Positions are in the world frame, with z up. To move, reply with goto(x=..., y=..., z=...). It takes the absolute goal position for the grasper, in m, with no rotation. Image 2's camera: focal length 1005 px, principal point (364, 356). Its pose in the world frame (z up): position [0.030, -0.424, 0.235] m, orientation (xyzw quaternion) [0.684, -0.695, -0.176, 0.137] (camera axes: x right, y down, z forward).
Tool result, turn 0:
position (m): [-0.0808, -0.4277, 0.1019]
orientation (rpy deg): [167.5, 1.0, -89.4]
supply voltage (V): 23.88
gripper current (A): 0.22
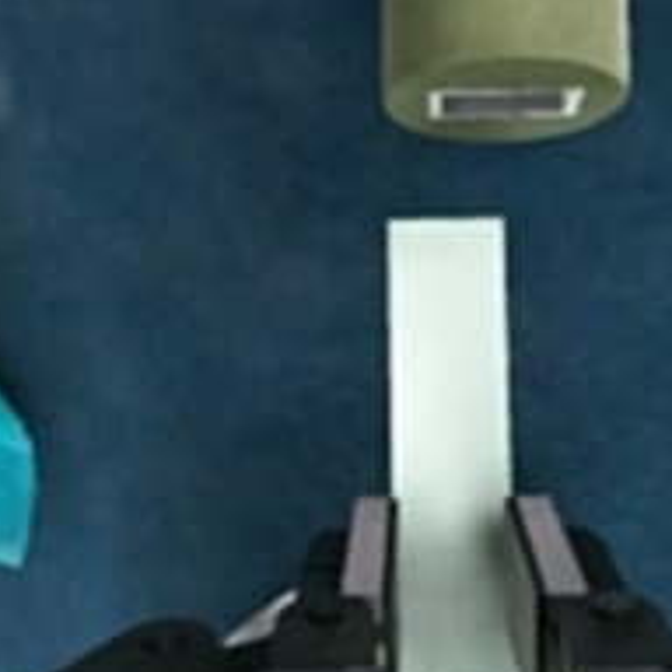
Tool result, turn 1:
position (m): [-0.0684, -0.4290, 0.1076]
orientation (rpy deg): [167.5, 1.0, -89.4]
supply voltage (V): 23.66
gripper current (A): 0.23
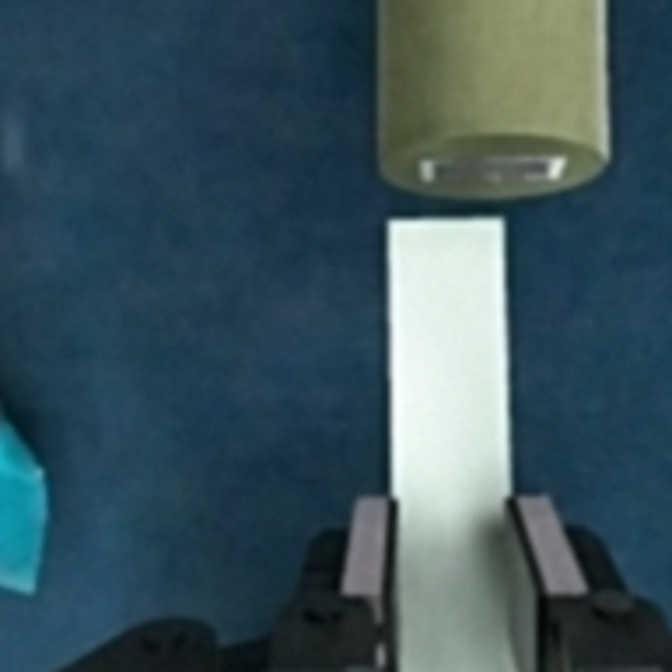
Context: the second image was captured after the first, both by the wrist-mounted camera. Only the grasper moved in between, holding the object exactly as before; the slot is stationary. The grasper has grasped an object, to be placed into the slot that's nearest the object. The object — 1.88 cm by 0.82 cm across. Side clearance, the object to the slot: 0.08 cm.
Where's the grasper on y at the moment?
-0.4290 m
